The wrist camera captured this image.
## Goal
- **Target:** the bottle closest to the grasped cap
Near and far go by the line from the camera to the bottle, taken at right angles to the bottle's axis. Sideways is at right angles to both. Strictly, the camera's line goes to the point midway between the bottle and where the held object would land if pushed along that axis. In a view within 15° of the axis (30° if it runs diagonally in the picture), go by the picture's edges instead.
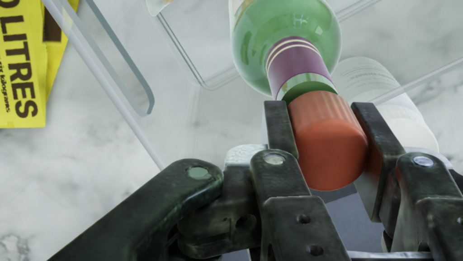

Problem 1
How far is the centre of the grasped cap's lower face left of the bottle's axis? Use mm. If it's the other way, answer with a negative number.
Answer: -0.5
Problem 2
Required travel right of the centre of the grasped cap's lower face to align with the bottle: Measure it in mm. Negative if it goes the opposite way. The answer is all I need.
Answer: -0.5
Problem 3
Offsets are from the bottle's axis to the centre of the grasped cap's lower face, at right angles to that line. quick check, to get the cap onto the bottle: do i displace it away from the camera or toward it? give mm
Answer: toward the camera, 4.2 mm
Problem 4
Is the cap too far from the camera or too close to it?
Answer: Too far from the camera, by 4.2 mm.
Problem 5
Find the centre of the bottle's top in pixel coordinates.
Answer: [310, 111]
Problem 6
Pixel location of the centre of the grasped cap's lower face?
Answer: [316, 124]
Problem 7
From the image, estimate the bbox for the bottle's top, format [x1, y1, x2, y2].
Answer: [278, 81, 341, 139]
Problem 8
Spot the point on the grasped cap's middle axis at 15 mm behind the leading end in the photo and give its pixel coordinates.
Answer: [324, 146]
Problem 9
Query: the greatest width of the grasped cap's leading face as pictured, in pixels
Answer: 75
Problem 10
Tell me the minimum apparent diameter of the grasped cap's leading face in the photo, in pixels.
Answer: 66
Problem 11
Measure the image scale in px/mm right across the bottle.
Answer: 3.1
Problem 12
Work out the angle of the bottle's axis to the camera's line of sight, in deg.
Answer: 25
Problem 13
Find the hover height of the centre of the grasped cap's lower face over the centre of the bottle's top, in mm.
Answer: 2.8
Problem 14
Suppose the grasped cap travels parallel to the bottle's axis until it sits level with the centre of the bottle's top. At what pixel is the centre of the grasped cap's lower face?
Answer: [315, 121]
